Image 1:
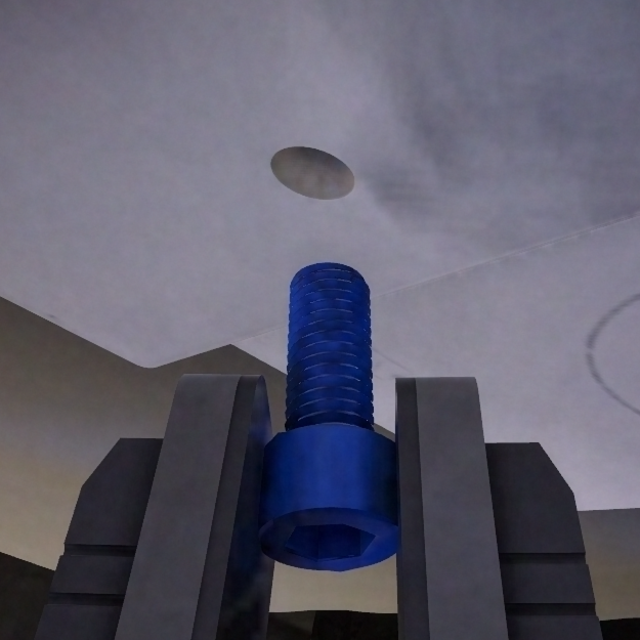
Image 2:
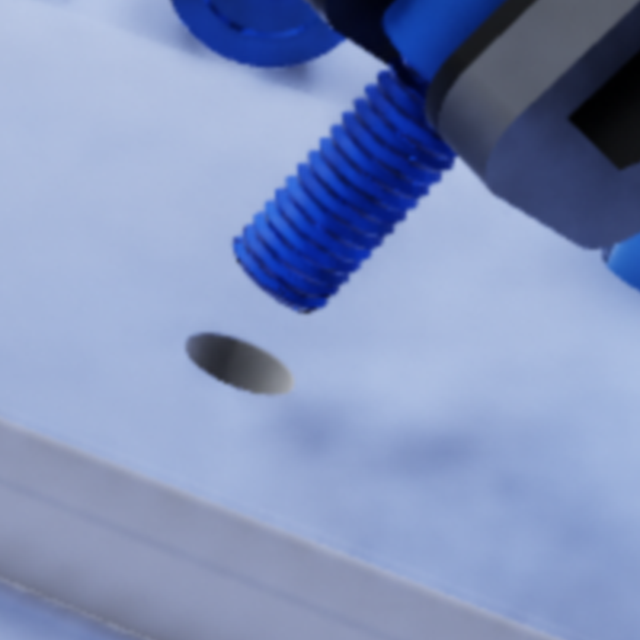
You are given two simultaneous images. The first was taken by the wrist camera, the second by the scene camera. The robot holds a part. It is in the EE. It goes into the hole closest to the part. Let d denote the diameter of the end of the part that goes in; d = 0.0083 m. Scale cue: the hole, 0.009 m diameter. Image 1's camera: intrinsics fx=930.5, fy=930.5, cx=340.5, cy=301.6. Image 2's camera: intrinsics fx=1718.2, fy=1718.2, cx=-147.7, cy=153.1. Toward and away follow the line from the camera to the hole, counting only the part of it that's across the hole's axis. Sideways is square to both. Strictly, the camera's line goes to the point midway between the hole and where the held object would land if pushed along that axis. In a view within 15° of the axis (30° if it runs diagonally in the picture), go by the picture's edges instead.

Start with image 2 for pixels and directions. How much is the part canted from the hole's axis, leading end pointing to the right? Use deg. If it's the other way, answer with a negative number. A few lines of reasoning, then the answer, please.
Leading end at (274, 277)
10 mm back along its center line: (360, 182)
If it were straight, that would be at (321, 159)
The difference has a component of 44.5 px to the right
At about 14.15 px/mm, that's 44.5 / 14.15 = 3.1 mm
Its rear end leans asin(3.1 / 10) = 18° that way, so its leading end points to the left
Final answer: -18
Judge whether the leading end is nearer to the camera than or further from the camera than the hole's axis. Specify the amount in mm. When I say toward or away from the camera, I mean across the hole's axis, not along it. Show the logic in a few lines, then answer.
Image 2: leading end at (274, 277), hole at (239, 362)
Image 1: leading end at (329, 287), hole at (312, 174)
Let g be the gap along the axis, d the offset away from image 2's camera, and s the offset to the right in image 2
s ≈ 0.0 mm
In image 2 it looks 7.0 mm out along the axis: 0.91 g + 0.42 d = 7.0
In image 1 it looks 5.2 mm across the axis (right is positive): -0.83 d + 0.55 s = 5.2
Solving: g = 10.6 mm, d = -6.3 mm
Final answer: 6.3 mm nearer
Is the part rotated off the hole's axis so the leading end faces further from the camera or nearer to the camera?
Further
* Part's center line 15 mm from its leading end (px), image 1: (330, 409)
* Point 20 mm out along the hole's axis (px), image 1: (261, 342)
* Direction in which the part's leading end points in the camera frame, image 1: [-0.01, -0.78, 0.63]
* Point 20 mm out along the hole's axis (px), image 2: (327, 141)
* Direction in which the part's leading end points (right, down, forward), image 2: [-0.51, 0.73, 0.46]
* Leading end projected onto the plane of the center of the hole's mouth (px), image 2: (228, 393)
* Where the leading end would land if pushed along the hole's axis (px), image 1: (352, 205)
